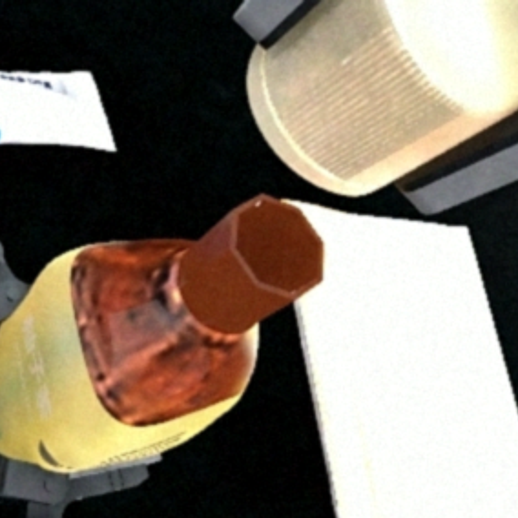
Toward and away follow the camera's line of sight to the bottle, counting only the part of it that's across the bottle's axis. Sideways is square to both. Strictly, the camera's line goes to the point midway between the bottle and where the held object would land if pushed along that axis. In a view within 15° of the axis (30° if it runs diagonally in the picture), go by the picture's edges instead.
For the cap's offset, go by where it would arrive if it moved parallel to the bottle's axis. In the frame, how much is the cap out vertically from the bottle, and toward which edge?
14.6 mm, toward the top edge
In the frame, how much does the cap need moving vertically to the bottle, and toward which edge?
14.6 mm, toward the bottom edge
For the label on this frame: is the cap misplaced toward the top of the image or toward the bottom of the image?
Top
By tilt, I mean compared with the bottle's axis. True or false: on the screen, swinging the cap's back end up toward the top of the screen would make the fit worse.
False
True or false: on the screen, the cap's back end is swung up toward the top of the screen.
False
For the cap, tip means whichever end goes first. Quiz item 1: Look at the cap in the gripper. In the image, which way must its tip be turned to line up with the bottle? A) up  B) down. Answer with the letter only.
B
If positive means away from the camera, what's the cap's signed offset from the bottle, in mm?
-6.1 mm
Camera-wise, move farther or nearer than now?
Farther
